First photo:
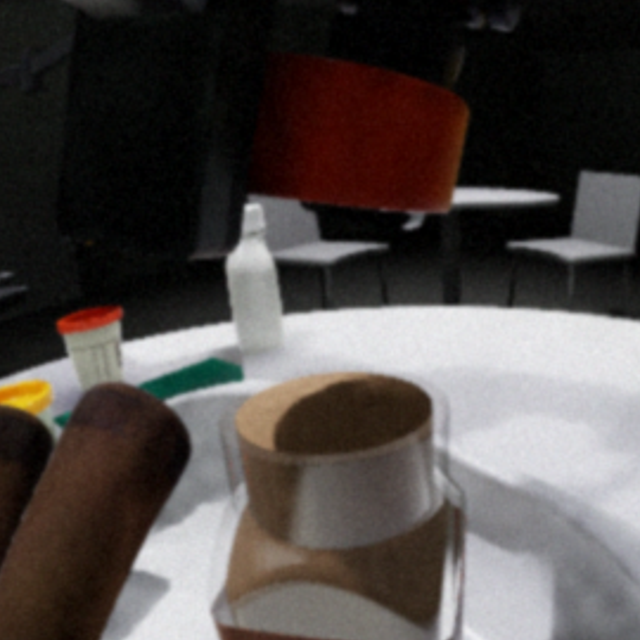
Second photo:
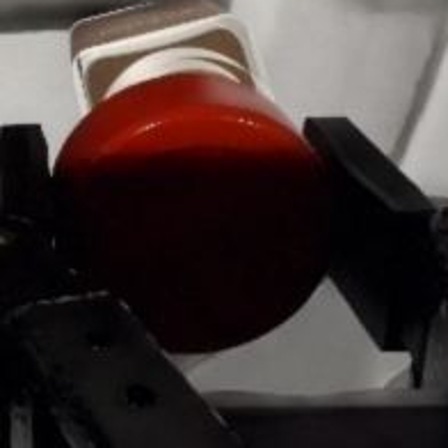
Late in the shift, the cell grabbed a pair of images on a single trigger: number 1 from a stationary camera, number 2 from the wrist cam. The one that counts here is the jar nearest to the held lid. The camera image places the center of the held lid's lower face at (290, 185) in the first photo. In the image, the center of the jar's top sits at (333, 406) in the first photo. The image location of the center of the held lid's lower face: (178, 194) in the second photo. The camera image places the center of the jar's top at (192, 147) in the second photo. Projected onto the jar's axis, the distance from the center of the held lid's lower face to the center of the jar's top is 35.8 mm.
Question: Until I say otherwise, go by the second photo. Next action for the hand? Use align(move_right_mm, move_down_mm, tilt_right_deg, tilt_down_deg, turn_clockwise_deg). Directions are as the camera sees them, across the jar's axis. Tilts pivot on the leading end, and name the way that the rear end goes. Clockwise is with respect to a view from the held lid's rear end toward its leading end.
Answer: align(6.9, -0.1, -5, -11, 0)
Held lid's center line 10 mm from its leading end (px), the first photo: (302, 113)
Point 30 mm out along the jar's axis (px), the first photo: (318, 220)
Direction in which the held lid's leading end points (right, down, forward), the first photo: [-0.19, 0.88, 0.43]
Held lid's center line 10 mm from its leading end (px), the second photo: (191, 223)
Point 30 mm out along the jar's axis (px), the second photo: (215, 186)
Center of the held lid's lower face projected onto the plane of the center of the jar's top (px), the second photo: (158, 147)
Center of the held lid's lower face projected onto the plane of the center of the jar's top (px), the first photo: (311, 423)
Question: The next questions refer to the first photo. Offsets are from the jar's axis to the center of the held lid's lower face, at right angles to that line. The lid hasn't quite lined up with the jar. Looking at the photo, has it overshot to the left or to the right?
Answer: It has overshot to the left.
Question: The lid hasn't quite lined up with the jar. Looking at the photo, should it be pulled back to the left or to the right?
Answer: It should be pulled back to the right.
